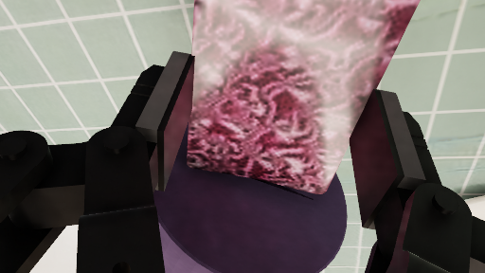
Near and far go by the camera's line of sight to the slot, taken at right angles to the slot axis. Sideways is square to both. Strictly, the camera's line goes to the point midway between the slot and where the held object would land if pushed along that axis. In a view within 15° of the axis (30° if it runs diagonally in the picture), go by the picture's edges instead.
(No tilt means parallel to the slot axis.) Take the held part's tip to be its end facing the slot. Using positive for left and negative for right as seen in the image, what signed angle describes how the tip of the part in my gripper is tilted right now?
-12.8°
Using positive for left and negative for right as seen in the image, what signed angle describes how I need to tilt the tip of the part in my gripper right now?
12.8°
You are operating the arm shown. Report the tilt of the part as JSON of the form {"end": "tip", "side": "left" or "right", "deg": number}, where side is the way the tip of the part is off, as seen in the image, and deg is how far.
{"end": "tip", "side": "right", "deg": 12.8}
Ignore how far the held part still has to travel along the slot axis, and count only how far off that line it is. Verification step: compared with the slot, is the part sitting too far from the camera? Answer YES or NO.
NO
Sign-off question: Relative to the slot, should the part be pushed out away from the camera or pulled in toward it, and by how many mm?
Out away from the camera, 6 mm
